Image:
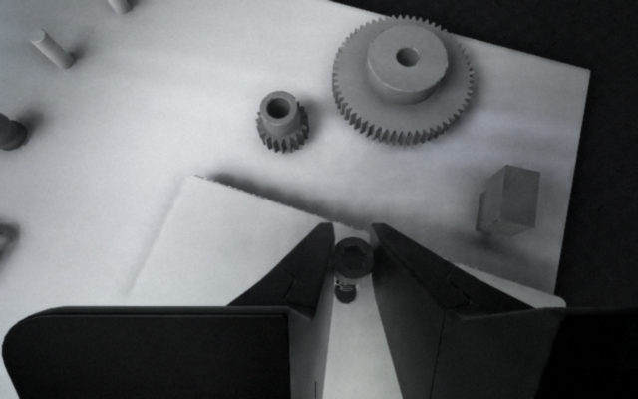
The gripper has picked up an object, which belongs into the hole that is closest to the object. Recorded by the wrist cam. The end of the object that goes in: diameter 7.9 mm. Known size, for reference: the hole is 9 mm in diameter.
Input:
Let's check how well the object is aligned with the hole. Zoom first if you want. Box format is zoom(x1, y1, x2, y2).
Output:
zoom(290, 230, 390, 330)
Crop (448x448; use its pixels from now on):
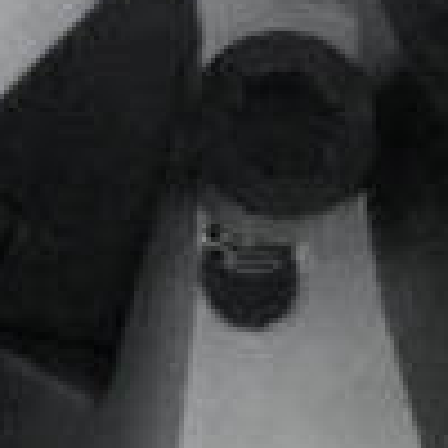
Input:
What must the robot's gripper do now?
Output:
Swing the object's back end 9° toward the bottom of the picture, pivoting on its leading end. Shift the object 3.4 mm toward the bottom of the picture. Then guide it straight in.
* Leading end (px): [252, 223]
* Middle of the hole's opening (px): [256, 270]
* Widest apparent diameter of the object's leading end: 104 px
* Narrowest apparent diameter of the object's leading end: 98 px
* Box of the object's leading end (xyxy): [201, 173, 302, 274]
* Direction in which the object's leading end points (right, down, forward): [0.00, 0.43, 0.90]
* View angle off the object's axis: 13°
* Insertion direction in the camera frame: [0.02, 0.28, 0.96]
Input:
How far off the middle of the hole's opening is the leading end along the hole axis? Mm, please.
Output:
Hard to tell when looking along the axis: roughly 0 to 15 mm. A side view would help.
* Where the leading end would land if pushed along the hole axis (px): [249, 227]
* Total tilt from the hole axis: 9°
